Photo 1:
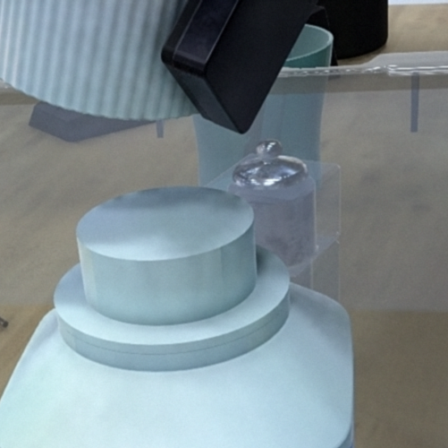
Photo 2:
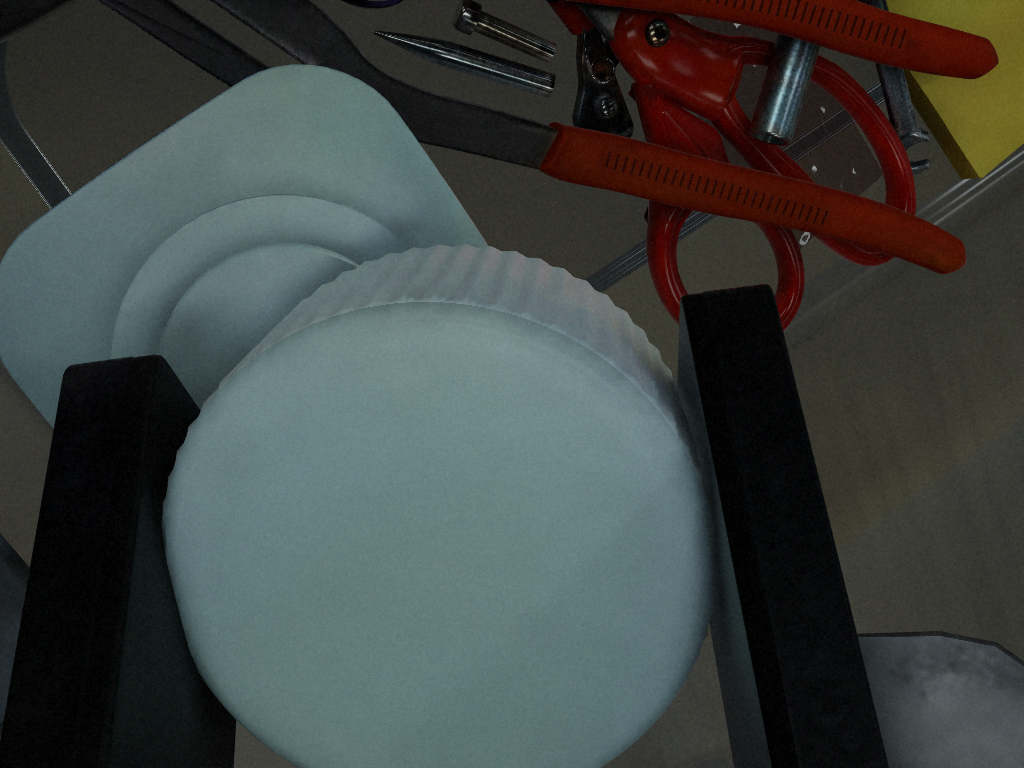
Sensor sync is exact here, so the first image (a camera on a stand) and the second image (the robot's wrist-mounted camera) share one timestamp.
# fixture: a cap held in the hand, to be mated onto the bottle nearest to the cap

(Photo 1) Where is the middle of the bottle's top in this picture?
(164, 220)
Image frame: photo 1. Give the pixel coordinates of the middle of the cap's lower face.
(105, 60)
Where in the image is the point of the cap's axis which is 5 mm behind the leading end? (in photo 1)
(110, 29)
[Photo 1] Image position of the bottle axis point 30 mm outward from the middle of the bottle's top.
(145, 26)
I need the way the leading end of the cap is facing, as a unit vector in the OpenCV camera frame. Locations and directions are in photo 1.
[-0.15, 0.77, 0.62]
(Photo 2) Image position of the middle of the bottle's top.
(293, 385)
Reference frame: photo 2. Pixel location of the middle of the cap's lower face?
(462, 472)
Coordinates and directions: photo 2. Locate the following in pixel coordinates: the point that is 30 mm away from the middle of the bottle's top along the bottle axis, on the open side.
(311, 460)
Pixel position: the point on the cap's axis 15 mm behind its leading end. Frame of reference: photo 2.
(442, 545)
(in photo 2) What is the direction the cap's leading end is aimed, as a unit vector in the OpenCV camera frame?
[0.05, -0.29, 0.96]
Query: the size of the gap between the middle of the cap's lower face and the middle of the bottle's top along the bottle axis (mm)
22.7
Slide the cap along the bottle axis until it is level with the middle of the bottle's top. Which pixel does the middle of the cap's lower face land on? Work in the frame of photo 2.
(421, 414)
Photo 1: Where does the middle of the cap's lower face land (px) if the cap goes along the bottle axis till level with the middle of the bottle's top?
(121, 195)
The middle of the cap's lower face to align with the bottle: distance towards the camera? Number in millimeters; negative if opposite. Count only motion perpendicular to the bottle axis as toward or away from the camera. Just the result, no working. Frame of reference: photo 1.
+12.3
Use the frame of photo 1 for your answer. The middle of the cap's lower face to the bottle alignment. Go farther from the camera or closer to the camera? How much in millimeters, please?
12.3 mm closer
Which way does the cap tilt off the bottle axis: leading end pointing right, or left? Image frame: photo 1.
left
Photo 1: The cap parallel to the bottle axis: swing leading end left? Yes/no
no
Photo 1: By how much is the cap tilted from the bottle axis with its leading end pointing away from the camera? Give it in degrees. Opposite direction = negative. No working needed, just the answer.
+8.5
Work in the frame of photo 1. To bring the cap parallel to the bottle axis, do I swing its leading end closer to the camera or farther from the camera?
closer
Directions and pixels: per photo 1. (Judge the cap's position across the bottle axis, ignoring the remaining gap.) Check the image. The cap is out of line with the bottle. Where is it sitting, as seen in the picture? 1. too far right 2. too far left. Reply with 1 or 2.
2
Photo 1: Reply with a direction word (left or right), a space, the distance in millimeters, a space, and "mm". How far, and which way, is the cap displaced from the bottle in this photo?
left 6.5 mm
